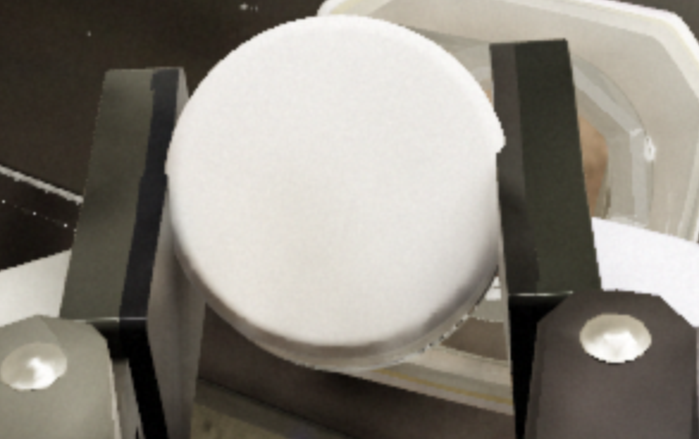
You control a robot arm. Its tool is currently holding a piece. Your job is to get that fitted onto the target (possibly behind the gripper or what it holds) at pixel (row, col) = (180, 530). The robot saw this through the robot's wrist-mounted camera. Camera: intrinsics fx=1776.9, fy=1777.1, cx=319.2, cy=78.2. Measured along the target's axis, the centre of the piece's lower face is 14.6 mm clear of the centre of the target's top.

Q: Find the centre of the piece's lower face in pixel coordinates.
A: (349, 209)
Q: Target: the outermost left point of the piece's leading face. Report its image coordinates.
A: (188, 210)
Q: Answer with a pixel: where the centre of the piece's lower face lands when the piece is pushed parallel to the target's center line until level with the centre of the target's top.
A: (350, 209)
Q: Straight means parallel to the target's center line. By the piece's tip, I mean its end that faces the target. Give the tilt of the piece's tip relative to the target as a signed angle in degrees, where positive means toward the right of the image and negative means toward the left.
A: +3°
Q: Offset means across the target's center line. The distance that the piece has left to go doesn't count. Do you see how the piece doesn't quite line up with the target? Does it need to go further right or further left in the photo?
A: It needs to go further right.
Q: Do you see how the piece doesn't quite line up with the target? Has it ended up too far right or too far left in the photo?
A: It's ended up too far left.
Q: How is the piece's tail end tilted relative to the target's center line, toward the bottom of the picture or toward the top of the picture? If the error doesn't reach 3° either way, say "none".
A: Up
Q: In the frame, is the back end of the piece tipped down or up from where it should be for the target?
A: up
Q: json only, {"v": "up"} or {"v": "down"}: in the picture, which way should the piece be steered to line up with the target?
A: {"v": "up"}
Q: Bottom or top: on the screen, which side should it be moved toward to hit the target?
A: top
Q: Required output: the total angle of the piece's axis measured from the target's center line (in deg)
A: 6
